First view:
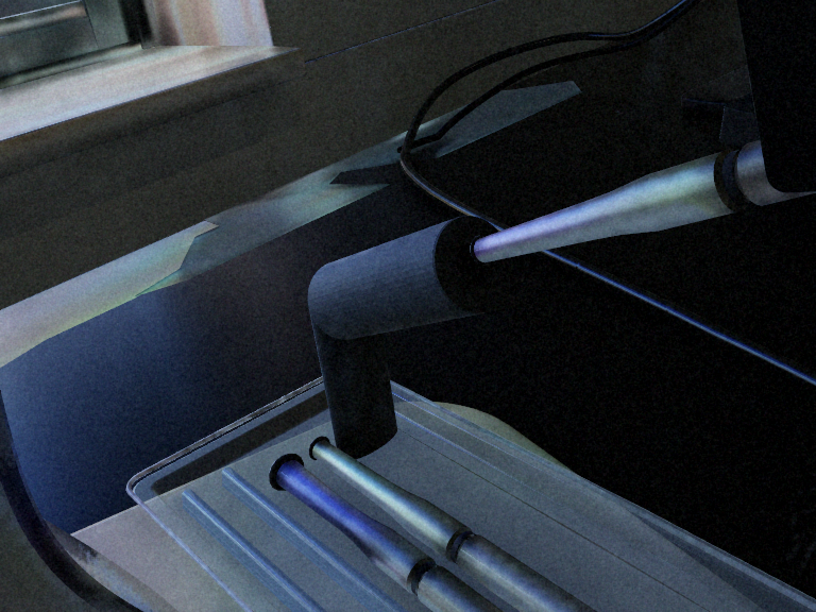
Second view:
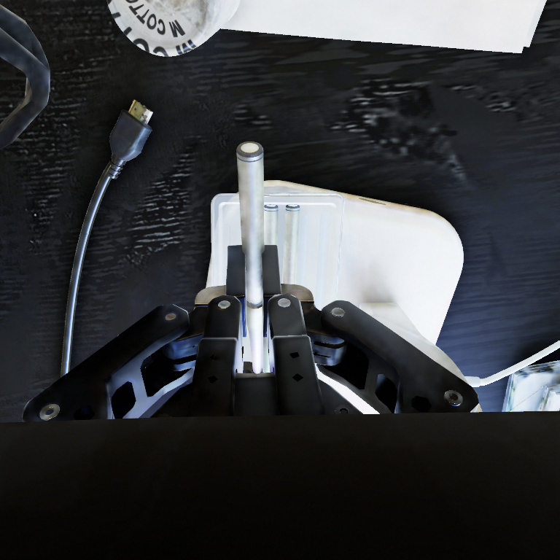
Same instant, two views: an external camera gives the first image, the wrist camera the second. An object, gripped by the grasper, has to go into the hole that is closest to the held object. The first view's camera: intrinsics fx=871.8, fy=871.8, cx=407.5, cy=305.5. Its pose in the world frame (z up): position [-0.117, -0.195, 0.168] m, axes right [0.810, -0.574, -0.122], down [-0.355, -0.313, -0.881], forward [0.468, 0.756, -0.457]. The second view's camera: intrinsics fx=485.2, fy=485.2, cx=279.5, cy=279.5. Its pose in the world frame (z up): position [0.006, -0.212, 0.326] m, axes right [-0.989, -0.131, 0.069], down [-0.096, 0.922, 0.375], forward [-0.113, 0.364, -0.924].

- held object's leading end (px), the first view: (480, 250)
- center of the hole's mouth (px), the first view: (474, 264)
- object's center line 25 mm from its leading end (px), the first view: (569, 226)
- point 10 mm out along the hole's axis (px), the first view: (503, 256)
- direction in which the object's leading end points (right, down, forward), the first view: [-0.58, 0.13, 0.81]
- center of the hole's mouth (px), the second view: (245, 377)
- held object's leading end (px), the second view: (257, 370)
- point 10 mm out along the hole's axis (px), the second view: (245, 367)
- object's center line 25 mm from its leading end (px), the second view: (256, 344)
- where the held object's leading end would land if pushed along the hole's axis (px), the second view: (257, 382)
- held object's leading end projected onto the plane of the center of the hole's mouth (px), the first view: (446, 260)
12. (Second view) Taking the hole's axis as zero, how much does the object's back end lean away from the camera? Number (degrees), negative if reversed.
0.9
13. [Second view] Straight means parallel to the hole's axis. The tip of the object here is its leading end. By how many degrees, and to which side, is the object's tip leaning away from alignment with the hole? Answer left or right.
2.0 degrees, right
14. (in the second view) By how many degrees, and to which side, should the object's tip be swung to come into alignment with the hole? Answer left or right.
2.0 degrees, left
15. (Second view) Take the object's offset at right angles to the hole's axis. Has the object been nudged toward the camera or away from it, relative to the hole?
Toward it
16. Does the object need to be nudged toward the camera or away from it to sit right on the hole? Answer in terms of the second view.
Away from it
